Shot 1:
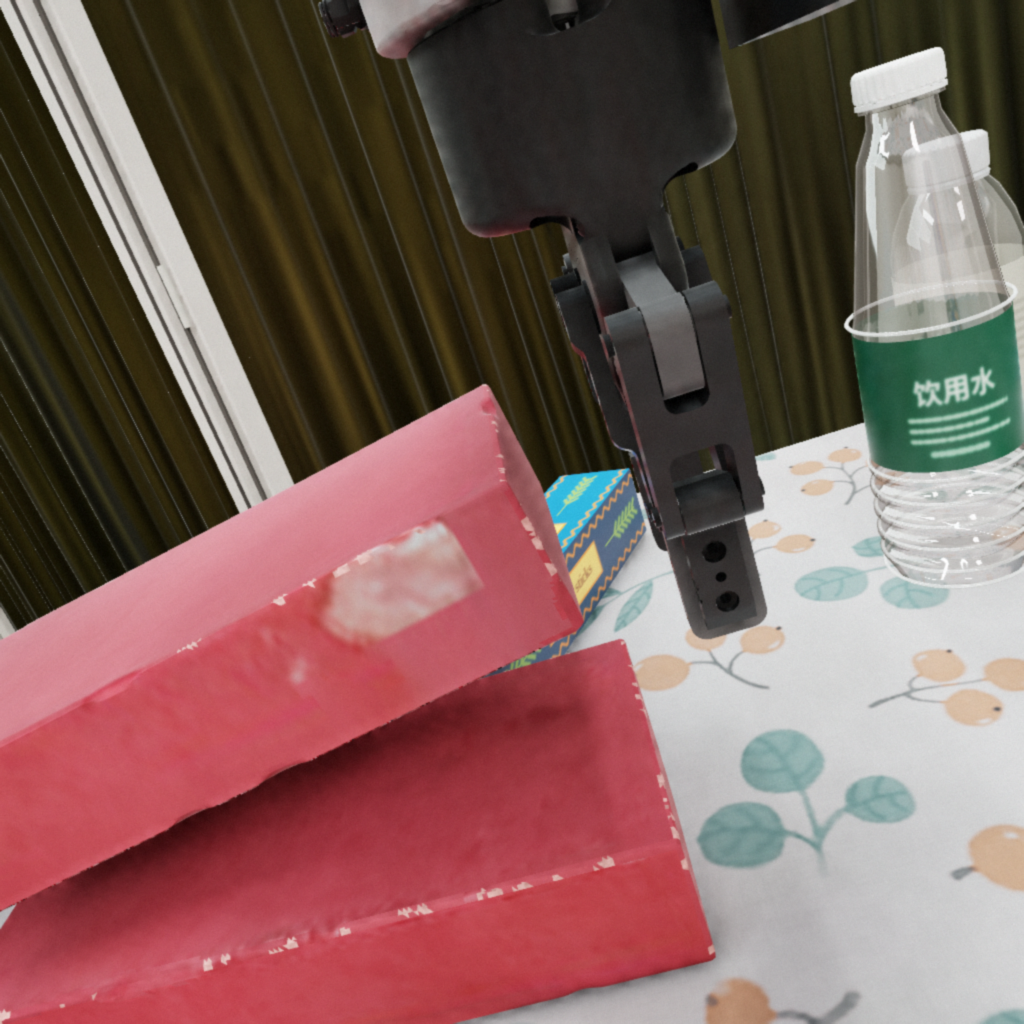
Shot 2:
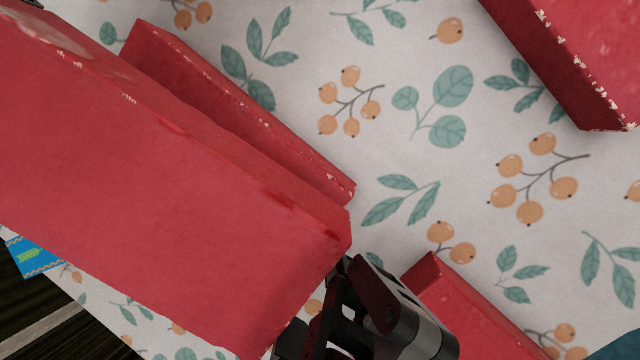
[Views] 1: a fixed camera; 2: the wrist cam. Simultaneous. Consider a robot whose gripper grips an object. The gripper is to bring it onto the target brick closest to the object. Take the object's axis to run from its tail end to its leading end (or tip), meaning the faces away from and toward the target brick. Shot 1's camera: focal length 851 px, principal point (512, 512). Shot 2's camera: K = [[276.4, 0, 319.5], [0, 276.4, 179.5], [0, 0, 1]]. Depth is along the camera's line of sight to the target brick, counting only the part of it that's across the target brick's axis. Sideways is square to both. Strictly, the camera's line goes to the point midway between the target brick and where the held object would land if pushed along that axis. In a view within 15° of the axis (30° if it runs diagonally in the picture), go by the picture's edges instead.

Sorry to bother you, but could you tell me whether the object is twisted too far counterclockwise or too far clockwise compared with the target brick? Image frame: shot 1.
Counterclockwise
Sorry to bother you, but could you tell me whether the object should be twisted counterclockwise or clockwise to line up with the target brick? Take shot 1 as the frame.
Clockwise
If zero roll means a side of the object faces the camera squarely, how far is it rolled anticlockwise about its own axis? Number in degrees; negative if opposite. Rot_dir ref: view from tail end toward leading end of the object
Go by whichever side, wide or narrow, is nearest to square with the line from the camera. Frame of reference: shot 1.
-28
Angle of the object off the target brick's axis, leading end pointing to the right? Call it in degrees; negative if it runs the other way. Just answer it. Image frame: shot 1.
+9
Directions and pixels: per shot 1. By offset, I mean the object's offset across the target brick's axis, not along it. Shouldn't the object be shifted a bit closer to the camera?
Yes
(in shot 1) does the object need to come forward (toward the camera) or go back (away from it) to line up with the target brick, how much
forward, 14.3 mm
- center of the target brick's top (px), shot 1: (323, 808)
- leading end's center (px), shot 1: (258, 696)
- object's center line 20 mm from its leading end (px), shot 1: (225, 652)
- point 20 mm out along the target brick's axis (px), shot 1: (301, 764)
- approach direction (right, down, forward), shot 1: [0.30, 0.88, 0.36]
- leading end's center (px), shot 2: (173, 182)
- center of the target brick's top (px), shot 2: (208, 157)
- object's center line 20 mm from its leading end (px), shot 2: (156, 191)
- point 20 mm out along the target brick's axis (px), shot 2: (193, 159)
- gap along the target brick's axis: 0.0439 m
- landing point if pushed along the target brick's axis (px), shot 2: (208, 173)
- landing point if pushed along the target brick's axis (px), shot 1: (307, 792)
